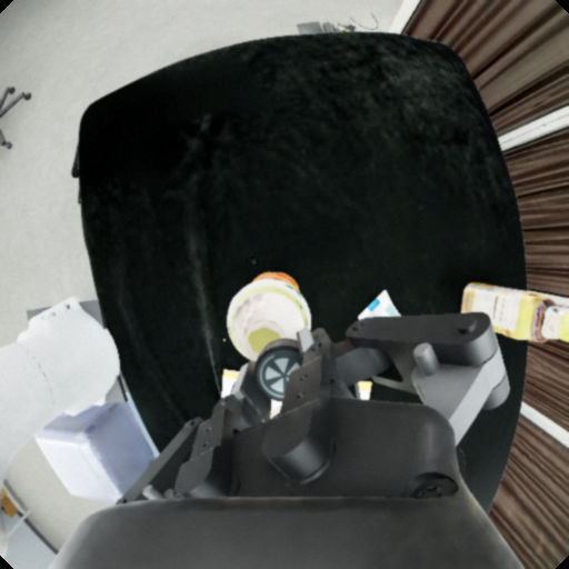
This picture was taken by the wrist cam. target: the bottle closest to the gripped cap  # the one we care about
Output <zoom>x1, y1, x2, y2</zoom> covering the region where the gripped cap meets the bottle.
<zoom>200, 300, 340, 440</zoom>
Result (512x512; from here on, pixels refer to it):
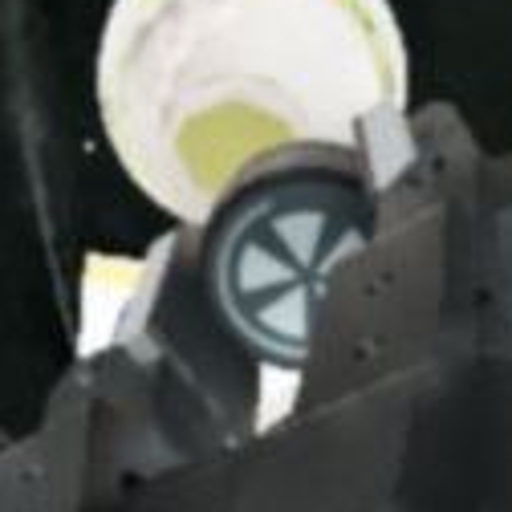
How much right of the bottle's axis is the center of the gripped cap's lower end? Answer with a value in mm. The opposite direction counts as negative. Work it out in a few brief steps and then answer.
Leading end at (311,238), bottle at (235,167)
Gap along the axis ≈ 11.1 mm
Pushed straight on, it lands at (310,212)
Its miss has a component of 78.5 px right
Scale that way ≈ 6.18 px/mm
Offset = 78.5 / 6.18 = 12.7 mm
Answer: 12.7
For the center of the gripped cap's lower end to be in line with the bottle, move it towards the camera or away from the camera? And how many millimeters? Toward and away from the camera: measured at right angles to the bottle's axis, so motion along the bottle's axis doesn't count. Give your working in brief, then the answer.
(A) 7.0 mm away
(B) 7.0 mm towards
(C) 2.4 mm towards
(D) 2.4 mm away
Leading end at (311,238), bottle at (235,167)
Gap along the axis ≈ 11.1 mm
Pushed straight on, it lands at (310,212)
Its miss has a component of 40.4 px away from the camera
Scale that way ≈ 5.74 px/mm
Offset = 40.4 / 5.74 = 7.0 mm
Answer: B
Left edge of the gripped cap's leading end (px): (208,230)
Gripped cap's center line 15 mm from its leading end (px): (308,274)
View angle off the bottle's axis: 19°
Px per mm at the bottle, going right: 6.2
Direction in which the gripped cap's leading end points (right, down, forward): [0.03, -0.04, 1.00]
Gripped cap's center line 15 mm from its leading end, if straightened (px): (313,280)
